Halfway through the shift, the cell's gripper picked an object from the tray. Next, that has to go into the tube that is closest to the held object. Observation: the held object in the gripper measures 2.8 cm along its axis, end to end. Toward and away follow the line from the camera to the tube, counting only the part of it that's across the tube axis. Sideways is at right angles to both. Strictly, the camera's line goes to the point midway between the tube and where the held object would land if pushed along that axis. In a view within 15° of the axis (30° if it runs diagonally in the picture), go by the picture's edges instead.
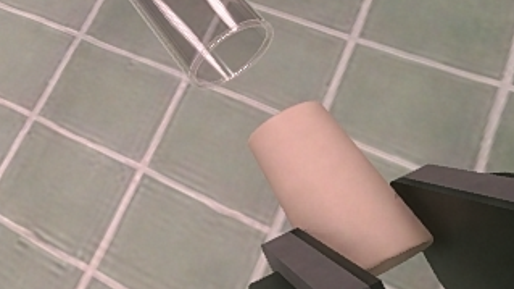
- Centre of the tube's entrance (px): (233, 57)
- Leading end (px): (283, 123)
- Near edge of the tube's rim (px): (221, 43)
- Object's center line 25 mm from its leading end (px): (370, 252)
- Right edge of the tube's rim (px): (268, 31)
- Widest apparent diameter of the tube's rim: 87 px
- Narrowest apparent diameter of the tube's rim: 36 px
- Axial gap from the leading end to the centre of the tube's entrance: 16.3 mm
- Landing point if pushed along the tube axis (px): (230, 59)
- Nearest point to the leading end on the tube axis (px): (286, 121)
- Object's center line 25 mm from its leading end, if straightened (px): (382, 244)

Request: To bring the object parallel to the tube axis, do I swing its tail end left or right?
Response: Right

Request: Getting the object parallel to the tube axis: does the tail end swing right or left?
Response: Right

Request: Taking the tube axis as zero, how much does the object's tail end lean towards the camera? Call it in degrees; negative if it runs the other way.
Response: -2
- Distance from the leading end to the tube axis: 0.6 mm
